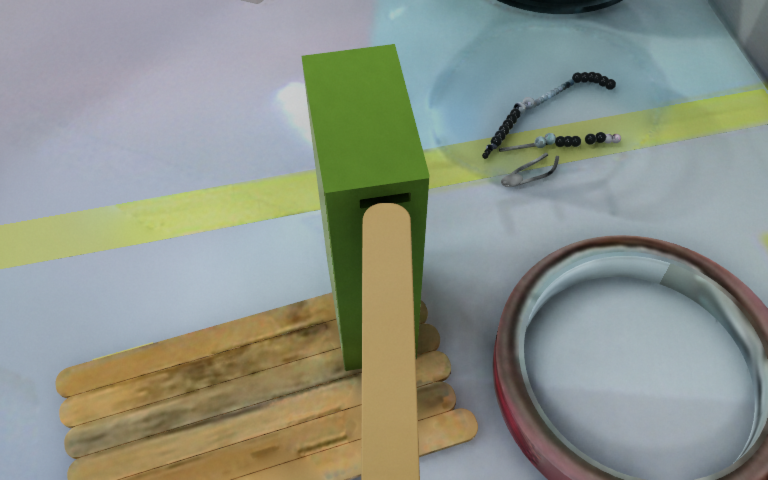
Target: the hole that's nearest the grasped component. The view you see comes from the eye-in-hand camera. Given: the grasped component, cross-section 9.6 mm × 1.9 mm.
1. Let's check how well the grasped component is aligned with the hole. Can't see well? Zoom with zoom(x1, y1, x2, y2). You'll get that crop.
zoom(240, 50, 530, 340)
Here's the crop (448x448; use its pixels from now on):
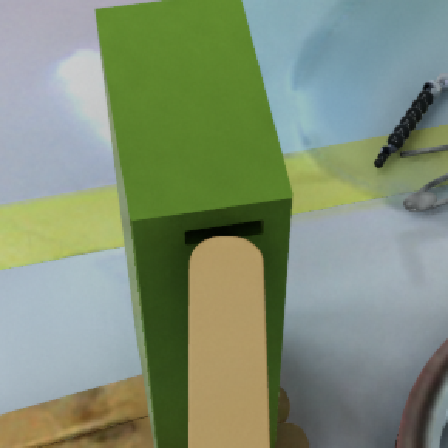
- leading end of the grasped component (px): x=226, y=239
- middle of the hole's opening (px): x=224, y=232
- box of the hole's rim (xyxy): [184, 219, 264, 245]
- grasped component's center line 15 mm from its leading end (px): x=227, y=337
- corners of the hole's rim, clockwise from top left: x=184, y=231, x=264, y=219, x=263, y=233, x=185, y=245
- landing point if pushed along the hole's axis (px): x=220, y=214

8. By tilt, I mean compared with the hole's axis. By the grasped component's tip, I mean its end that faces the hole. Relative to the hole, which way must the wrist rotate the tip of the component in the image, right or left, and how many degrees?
Left, 9 degrees

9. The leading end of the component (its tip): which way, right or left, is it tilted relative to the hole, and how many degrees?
Right, 9°

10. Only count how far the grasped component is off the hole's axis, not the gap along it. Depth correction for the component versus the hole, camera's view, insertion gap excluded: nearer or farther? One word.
farther

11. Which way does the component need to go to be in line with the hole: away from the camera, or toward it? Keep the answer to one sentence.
It needs to go away from the camera.
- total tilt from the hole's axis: 9 deg
